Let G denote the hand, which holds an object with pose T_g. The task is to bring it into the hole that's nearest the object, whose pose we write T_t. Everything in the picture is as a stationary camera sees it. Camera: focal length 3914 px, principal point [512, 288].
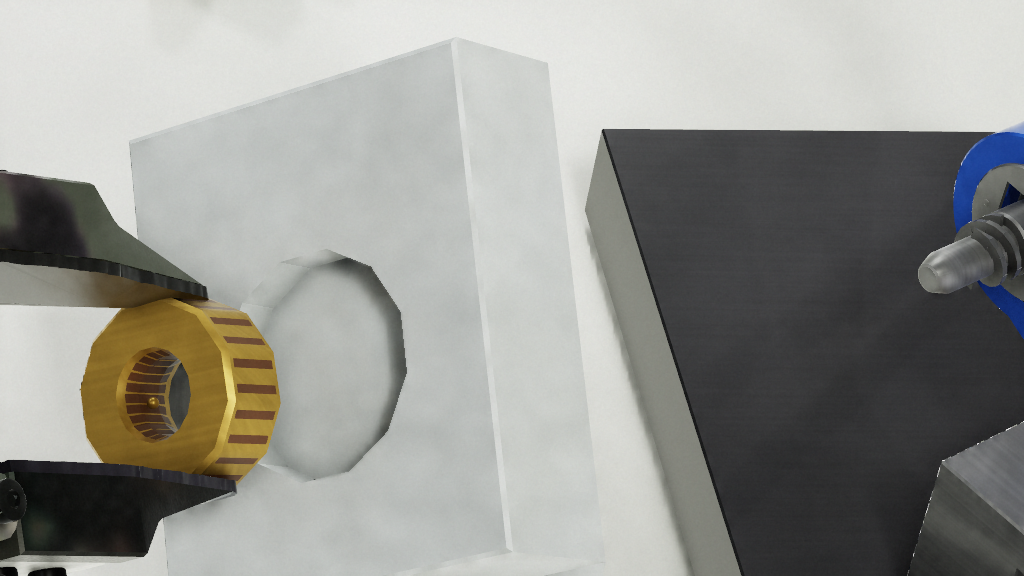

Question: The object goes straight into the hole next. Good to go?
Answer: No. Swing the object's tail end 3.7 degrees toward the top of the picture and 2.4 degrees further from the camera, pivoting on its leading end. Shift the object 7.0 mm toward the top of the picture and 14.1 mm nearer to the camera. Then push it straight in.
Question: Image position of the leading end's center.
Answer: [205, 397]
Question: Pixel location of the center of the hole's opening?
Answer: [313, 365]
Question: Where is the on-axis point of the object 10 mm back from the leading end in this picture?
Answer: [161, 395]
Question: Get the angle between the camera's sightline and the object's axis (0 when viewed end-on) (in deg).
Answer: 38.6 degrees
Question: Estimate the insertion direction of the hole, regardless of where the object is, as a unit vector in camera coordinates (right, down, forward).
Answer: [0.58, 0.12, 0.80]
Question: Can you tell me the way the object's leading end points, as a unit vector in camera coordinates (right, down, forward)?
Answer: [0.56, 0.05, 0.83]
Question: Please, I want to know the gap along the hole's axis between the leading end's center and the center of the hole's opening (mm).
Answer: 6.4 mm
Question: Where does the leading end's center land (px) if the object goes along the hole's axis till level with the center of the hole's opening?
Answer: [233, 401]
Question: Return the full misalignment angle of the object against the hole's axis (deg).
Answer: 4.4 degrees
